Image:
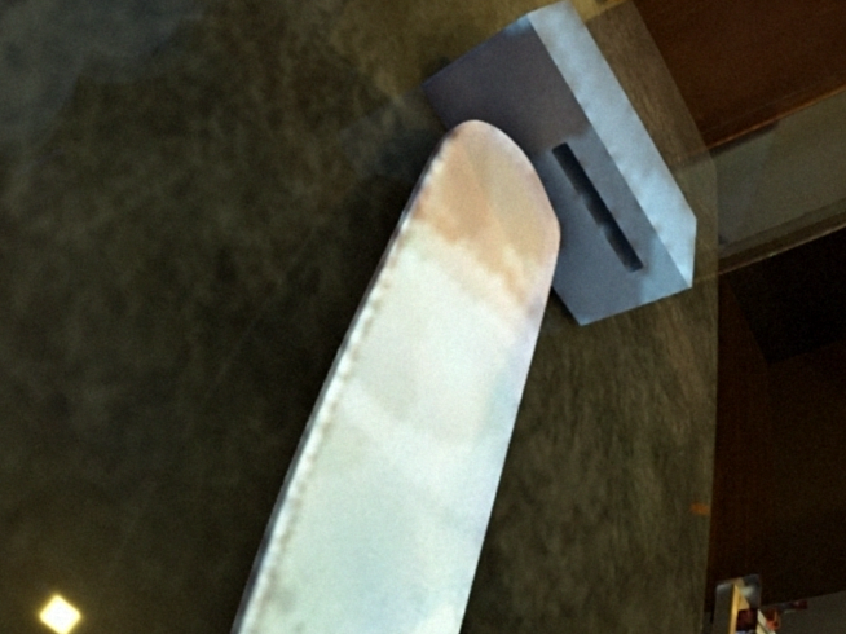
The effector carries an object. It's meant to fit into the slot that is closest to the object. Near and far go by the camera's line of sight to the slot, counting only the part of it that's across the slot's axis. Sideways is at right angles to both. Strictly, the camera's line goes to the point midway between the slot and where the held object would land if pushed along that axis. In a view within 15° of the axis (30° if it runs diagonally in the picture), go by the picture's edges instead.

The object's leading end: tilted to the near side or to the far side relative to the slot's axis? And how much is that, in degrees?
near side, 2°

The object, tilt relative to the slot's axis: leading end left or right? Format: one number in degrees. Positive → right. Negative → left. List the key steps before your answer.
Leading end at (520, 158)
50 mm back along its center line: (465, 298)
If it were straight, that would be at (426, 269)
The difference has a component of 47.3 px right
At about 5.89 px/mm, that's 47.3 / 5.89 = 8.0 mm
Its back end leans asin(8.0 / 50) = 9° that way, so its leading end points left
=> -9

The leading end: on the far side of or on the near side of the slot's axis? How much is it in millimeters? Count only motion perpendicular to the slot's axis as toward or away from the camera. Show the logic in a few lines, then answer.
Leading end at (520, 158), slot at (599, 211)
Gap along the axis ≈ 2.2 mm
Pushed straight in, it lands at (523, 154)
Its miss has a component of 8.2 px to the near side
Scale that way ≈ 3.47 px/mm
Offset = 8.2 / 3.47 = 2.4 mm
=> near side, 2.4 mm

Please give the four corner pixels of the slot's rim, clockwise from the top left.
(550, 149), (566, 141), (645, 267), (628, 273)

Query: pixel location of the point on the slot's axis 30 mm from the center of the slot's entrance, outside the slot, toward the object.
(570, 278)
